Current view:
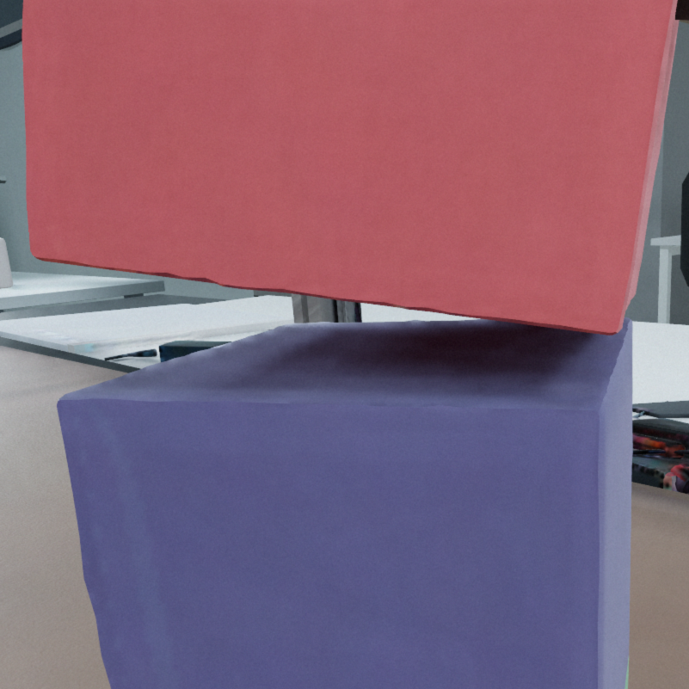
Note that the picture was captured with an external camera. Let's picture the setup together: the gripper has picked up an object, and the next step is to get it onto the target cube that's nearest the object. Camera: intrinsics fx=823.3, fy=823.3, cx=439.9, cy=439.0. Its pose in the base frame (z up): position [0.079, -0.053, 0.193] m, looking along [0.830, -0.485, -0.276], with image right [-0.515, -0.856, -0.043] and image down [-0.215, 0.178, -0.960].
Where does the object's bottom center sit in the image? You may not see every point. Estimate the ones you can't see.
(392, 285)
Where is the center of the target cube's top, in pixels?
(395, 348)
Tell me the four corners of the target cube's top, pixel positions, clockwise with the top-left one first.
(44, 396), (288, 317), (634, 314), (605, 409)
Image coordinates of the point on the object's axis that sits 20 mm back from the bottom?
(407, 121)
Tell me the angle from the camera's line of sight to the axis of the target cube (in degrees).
80
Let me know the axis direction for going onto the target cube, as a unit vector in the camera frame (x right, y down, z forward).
[0.04, 0.96, 0.28]
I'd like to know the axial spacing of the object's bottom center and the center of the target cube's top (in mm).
8.1
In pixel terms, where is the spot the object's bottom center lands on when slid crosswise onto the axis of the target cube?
(391, 285)
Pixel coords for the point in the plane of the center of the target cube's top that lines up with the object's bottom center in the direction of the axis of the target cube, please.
(396, 348)
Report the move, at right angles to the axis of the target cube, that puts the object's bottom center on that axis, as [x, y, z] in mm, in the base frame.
[0.3, 0.0, 0.0]
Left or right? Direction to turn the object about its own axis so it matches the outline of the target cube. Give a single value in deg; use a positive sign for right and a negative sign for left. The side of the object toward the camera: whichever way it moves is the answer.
-1
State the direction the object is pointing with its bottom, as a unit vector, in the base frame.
[0.05, 0.14, -0.99]
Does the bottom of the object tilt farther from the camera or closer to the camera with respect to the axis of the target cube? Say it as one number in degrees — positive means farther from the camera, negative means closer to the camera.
-1
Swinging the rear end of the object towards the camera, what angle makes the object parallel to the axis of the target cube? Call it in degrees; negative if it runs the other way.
1
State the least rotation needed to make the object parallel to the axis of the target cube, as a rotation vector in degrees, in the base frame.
[-8, 3, 0]
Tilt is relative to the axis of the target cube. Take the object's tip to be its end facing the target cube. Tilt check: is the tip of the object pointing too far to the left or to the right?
left
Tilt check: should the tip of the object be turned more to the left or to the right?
right
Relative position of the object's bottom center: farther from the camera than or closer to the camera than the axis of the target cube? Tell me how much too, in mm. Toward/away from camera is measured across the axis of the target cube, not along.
0.2 mm closer
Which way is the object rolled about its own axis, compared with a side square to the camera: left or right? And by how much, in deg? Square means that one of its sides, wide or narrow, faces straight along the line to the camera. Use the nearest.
17 degrees left
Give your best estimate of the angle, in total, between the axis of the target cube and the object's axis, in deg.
9
